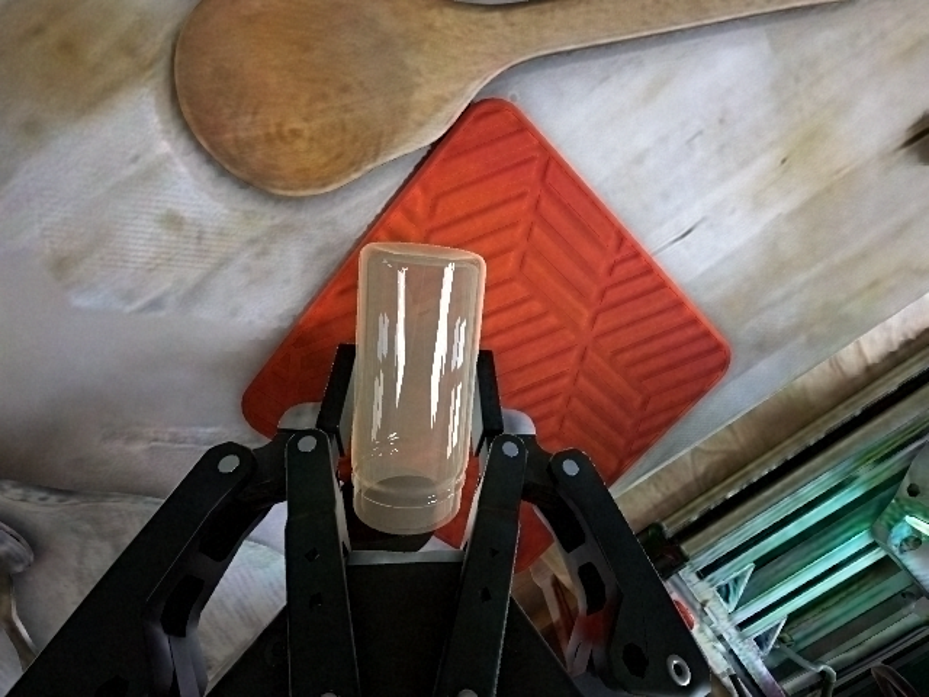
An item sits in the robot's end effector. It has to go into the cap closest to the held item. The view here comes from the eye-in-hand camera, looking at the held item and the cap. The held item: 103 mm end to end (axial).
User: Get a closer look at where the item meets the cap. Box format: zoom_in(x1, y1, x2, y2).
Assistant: zoom_in(90, 110, 650, 670)
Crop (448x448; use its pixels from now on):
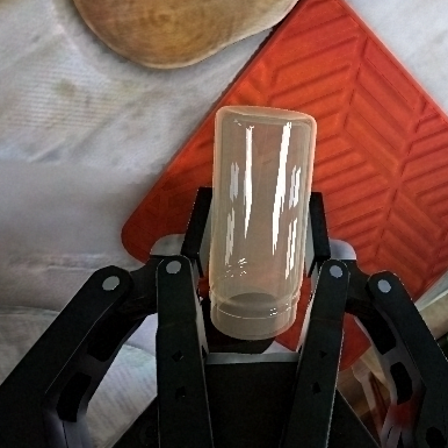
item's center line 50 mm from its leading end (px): [260, 220]
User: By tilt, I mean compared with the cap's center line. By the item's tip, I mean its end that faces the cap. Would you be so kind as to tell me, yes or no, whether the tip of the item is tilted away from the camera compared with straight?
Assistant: No
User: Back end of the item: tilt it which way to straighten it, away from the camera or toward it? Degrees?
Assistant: Toward the camera, 6°
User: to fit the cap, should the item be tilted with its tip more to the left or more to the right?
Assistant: right
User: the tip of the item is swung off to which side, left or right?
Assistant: left
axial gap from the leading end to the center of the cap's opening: 7 mm
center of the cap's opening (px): [234, 311]
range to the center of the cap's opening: 17.7 cm
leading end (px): [254, 311]
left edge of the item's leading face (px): [210, 314]
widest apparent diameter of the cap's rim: 87 px
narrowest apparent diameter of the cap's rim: 56 px
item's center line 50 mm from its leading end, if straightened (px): [248, 224]
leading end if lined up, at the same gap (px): [233, 300]
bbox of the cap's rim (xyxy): [190, 286, 275, 344]
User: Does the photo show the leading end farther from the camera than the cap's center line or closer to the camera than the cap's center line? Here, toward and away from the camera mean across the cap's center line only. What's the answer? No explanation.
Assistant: closer
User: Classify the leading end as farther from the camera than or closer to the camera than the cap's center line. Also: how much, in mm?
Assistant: closer, 12 mm
